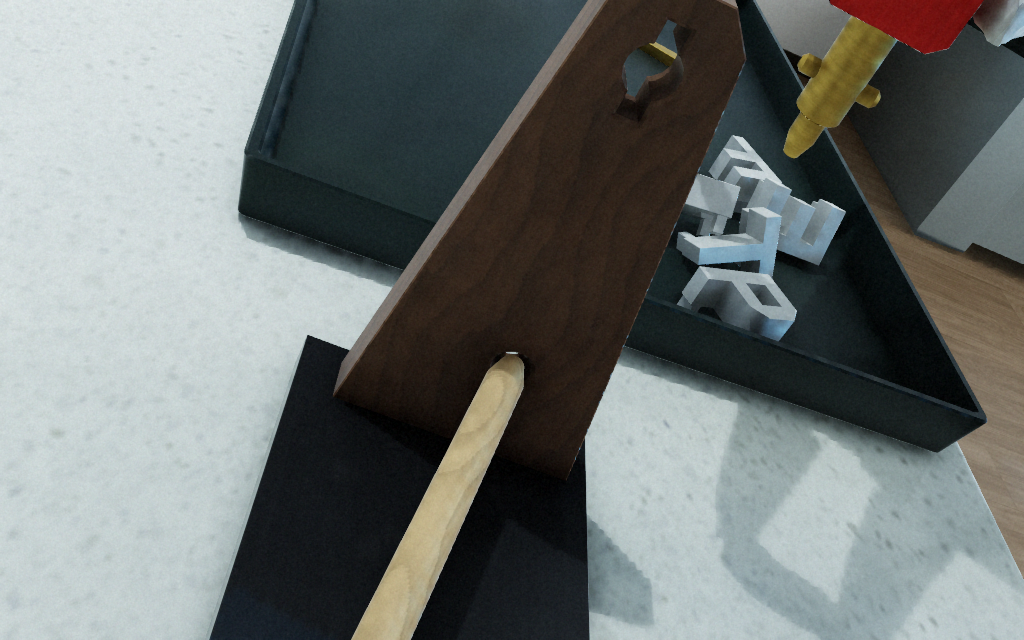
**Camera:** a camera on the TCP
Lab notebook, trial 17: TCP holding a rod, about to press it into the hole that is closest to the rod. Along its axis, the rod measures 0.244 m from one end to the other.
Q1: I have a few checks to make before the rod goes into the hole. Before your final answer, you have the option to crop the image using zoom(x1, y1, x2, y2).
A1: zoom(450, 290, 620, 460)
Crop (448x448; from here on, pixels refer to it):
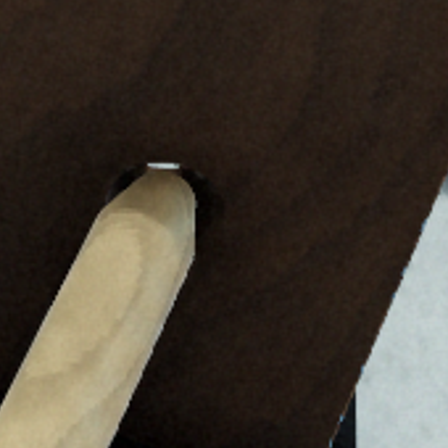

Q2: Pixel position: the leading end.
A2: [164, 197]

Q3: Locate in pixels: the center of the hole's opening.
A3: [160, 211]

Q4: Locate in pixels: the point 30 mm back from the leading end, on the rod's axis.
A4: [49, 438]

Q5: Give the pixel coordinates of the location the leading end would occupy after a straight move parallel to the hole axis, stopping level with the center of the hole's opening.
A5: [165, 181]

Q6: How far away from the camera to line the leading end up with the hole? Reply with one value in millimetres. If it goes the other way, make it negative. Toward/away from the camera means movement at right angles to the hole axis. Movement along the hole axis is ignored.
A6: 3.1

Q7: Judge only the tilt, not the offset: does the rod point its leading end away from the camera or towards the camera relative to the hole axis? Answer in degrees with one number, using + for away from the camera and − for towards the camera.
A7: 3

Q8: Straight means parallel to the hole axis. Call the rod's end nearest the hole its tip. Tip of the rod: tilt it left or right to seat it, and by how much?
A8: Left by 13°

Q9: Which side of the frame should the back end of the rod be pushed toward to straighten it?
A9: Right

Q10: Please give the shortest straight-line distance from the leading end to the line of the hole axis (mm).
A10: 3.1 mm
